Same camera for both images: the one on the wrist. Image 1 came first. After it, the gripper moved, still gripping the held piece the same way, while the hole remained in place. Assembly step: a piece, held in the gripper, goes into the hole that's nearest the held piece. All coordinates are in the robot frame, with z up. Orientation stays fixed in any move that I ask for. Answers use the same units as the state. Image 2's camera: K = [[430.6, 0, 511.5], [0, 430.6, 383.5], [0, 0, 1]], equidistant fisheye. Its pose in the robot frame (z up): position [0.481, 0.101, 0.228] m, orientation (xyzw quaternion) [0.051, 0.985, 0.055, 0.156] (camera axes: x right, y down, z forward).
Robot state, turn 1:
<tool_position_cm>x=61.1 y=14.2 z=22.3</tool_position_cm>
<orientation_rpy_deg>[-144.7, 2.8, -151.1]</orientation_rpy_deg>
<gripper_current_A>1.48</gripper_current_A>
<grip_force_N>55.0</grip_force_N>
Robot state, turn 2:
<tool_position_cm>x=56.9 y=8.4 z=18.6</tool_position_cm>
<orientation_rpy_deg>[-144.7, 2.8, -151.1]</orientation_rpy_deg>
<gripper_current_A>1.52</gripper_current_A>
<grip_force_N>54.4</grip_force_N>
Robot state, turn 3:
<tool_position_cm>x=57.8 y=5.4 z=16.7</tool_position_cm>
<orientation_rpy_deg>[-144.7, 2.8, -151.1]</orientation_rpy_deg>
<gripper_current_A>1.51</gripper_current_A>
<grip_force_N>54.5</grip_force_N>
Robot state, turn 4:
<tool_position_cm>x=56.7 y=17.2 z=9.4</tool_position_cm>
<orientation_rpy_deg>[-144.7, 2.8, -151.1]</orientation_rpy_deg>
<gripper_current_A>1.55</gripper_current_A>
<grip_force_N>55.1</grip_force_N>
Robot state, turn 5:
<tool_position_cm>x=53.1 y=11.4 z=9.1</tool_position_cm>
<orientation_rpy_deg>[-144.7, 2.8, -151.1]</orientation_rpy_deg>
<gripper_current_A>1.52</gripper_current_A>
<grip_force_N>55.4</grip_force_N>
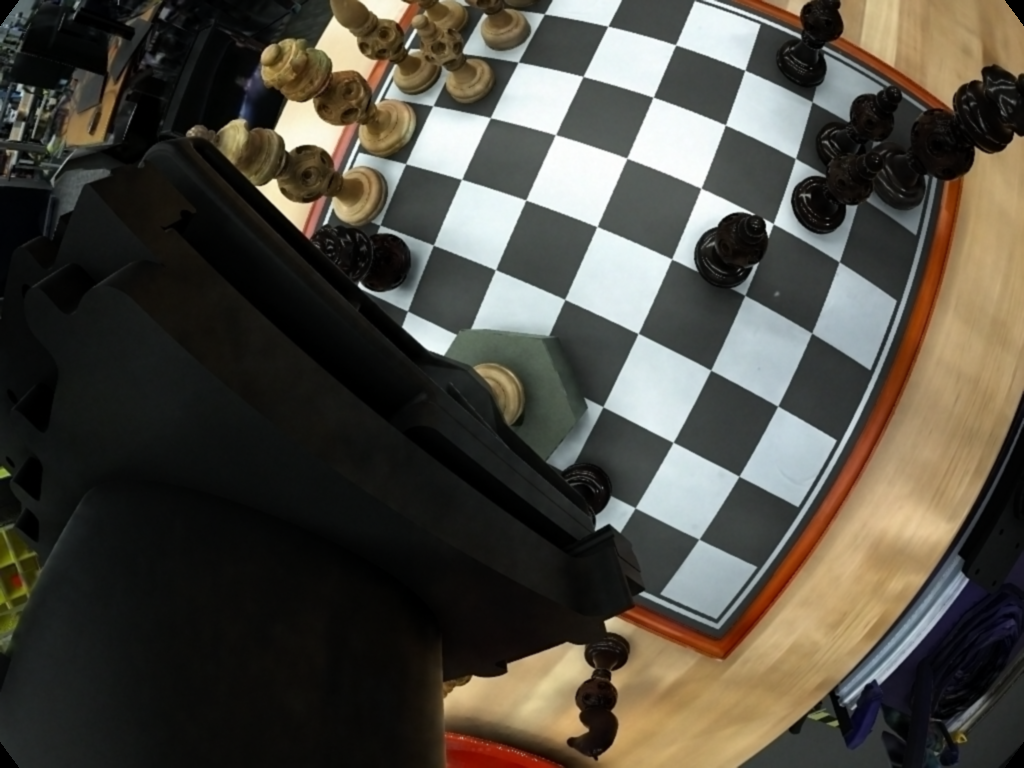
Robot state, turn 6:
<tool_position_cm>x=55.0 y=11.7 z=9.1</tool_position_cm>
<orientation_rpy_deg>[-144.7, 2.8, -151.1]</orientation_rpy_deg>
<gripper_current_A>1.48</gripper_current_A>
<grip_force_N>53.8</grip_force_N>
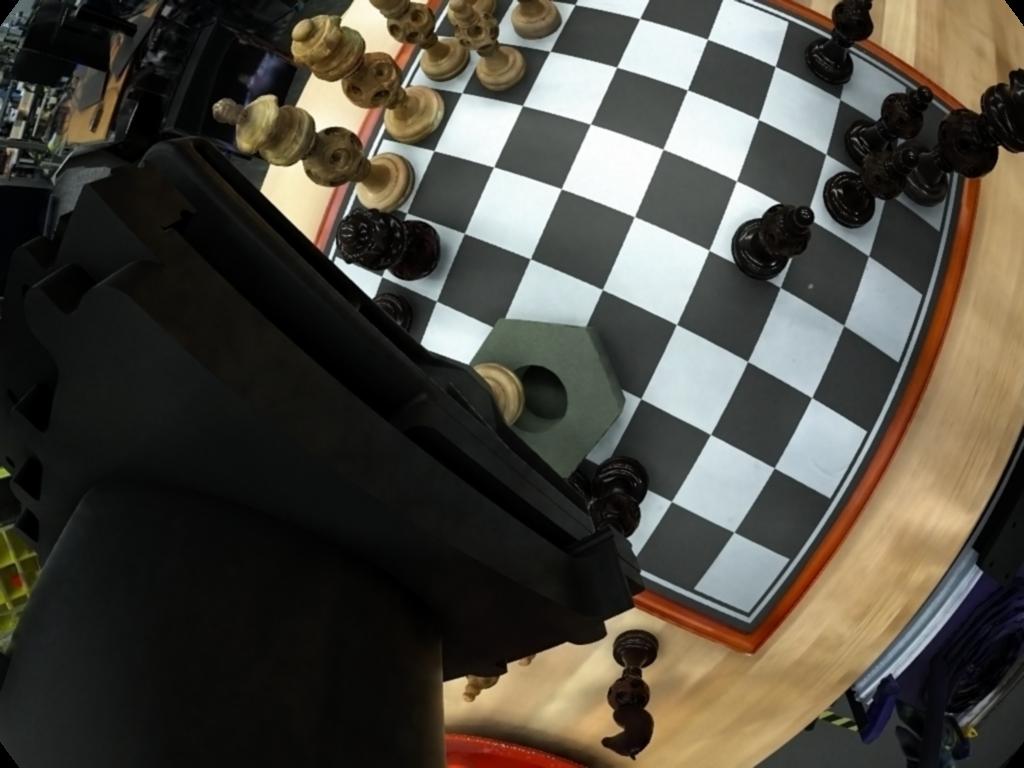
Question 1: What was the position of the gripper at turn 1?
x=61.1 y=14.2 z=22.3
